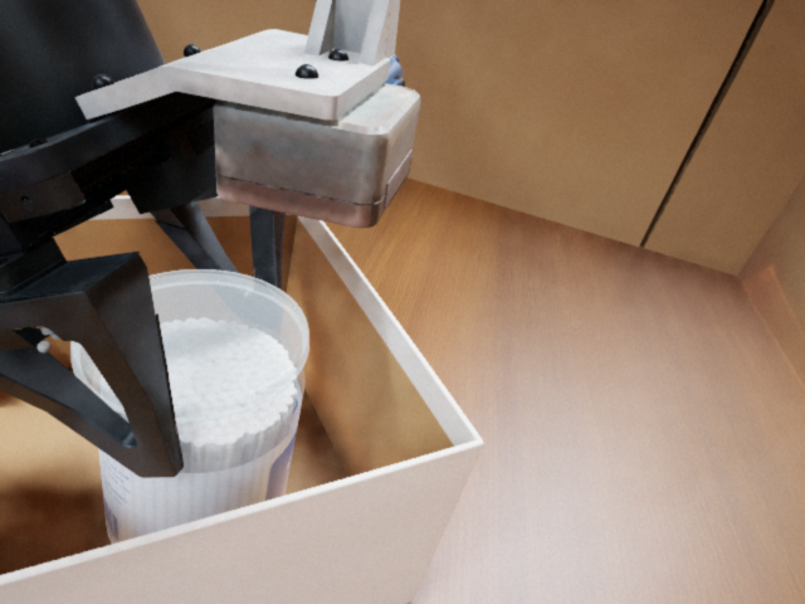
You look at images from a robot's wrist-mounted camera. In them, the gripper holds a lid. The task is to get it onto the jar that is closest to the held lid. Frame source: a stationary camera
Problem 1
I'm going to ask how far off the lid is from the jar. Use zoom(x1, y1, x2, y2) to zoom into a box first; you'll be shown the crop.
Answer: zoom(0, 240, 360, 600)
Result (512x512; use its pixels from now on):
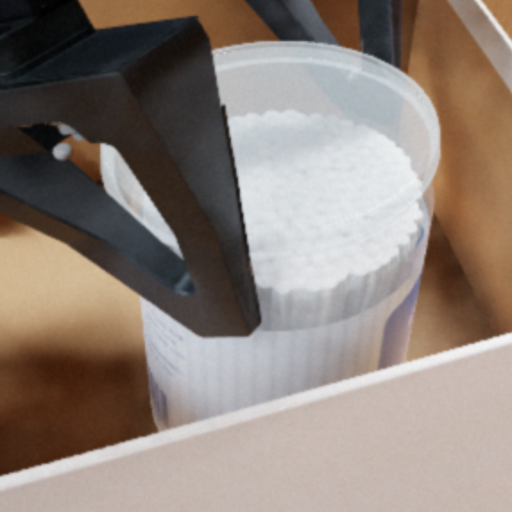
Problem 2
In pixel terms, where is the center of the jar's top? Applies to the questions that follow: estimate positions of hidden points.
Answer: (291, 189)
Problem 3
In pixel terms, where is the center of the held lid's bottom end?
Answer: (281, 143)
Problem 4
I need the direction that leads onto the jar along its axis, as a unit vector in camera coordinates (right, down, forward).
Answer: [-0.22, 0.81, 0.55]
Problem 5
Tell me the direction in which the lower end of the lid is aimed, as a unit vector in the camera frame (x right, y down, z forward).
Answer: [-0.15, 0.82, 0.56]
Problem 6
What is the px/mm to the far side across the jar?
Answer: 2.6
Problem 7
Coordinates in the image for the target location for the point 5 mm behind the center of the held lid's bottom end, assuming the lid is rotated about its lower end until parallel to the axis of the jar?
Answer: (281, 128)
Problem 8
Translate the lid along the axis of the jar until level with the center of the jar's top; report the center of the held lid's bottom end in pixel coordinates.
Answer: (279, 185)
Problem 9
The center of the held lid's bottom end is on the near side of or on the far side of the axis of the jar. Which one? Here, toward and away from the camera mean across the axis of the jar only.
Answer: Far side
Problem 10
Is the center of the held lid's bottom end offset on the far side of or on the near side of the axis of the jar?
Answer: Far side
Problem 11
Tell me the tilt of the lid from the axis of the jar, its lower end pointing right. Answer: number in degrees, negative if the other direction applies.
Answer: 4
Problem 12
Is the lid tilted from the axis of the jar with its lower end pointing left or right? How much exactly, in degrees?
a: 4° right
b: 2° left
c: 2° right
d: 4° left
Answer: a
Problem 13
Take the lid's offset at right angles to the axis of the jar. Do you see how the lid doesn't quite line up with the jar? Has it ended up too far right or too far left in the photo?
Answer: It's ended up too far left.
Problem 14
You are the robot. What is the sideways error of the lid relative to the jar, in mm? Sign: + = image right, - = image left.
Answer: -3.1 mm
